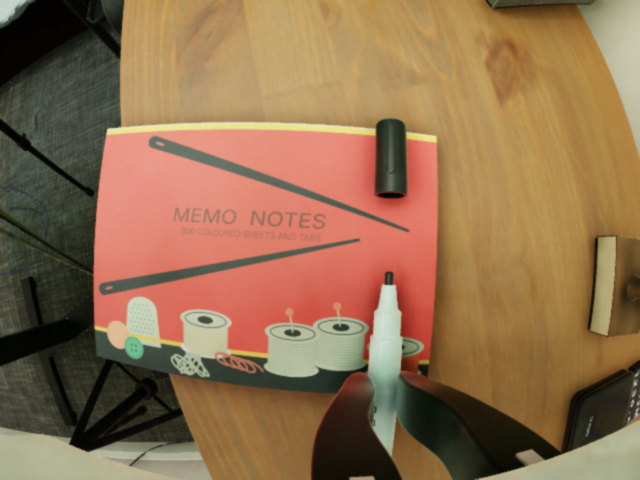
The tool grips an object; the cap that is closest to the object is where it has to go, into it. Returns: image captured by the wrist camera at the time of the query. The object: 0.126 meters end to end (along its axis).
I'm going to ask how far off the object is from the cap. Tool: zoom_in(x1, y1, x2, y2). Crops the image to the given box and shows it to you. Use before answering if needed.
zoom_in(280, 150, 500, 370)
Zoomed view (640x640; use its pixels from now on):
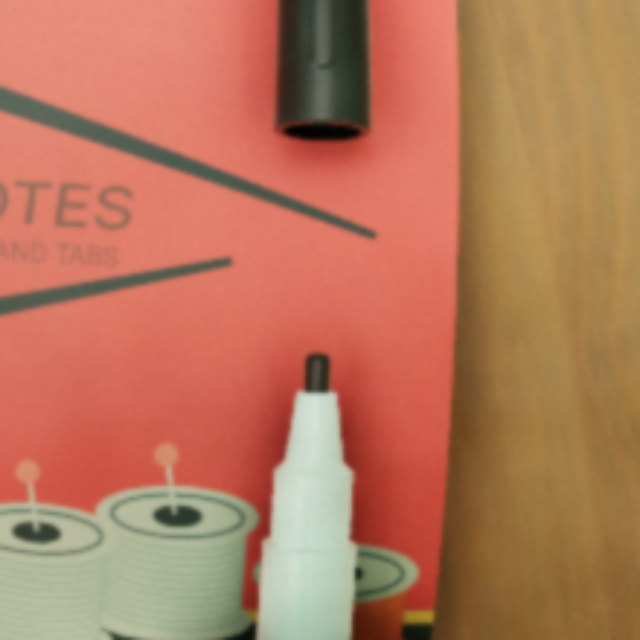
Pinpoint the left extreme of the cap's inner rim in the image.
(282, 131)
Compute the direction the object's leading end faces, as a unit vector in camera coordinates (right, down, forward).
[0.04, -1.00, 0.08]
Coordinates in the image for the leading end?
(318, 353)
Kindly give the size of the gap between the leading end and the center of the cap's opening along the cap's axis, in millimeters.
33.4 mm
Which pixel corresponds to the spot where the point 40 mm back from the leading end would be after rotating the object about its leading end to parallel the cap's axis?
(300, 609)
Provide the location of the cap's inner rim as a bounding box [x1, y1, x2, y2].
[282, 123, 362, 140]
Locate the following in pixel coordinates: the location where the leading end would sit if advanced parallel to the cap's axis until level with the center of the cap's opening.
(325, 135)
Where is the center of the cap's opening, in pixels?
(322, 132)
